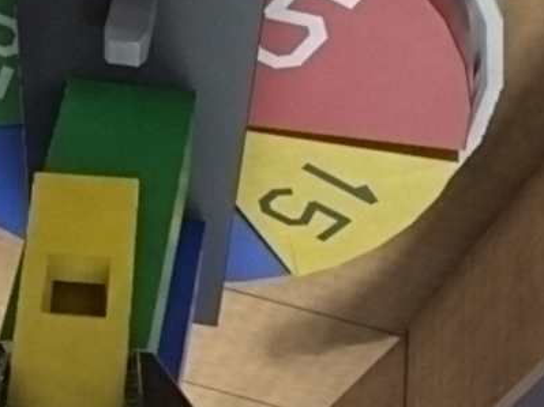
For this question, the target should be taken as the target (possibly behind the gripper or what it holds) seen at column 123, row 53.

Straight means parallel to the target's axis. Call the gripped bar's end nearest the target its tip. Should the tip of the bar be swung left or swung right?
It should be swung right.
